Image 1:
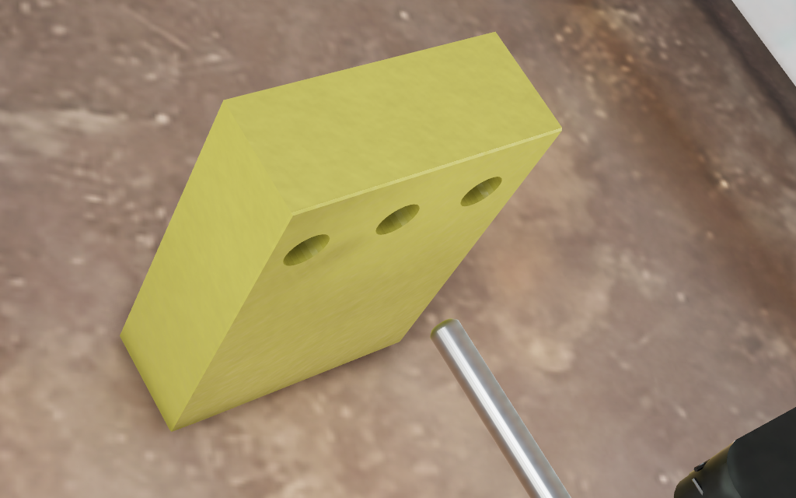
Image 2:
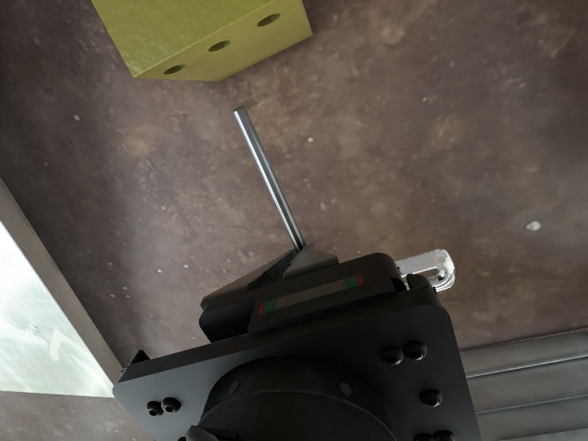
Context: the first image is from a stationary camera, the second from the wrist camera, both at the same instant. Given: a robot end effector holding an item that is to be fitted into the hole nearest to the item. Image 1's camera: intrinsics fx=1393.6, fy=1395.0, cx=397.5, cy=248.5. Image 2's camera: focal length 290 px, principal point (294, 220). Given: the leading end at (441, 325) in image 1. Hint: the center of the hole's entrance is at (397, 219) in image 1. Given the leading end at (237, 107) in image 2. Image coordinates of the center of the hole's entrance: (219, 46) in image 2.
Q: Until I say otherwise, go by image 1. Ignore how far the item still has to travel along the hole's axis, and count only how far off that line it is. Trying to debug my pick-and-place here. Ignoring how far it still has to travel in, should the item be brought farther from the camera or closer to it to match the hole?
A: Farther
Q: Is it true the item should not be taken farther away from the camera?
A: No
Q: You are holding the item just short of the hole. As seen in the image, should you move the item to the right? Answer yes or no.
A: Yes
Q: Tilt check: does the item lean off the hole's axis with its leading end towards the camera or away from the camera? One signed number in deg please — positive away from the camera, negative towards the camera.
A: -0.7
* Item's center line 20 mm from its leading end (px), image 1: (489, 401)
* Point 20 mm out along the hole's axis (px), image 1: (443, 291)
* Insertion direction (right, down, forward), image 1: [-0.50, -0.81, 0.31]
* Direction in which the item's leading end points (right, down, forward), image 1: [-0.51, -0.81, 0.30]
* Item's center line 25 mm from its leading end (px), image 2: (258, 154)
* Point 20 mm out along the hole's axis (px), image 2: (238, 90)
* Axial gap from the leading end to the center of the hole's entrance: 26.8 mm
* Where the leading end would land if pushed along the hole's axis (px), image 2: (212, 50)
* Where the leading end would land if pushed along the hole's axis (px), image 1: (380, 227)
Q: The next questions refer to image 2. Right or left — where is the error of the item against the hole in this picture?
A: Left
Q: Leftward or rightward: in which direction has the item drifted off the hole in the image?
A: Leftward
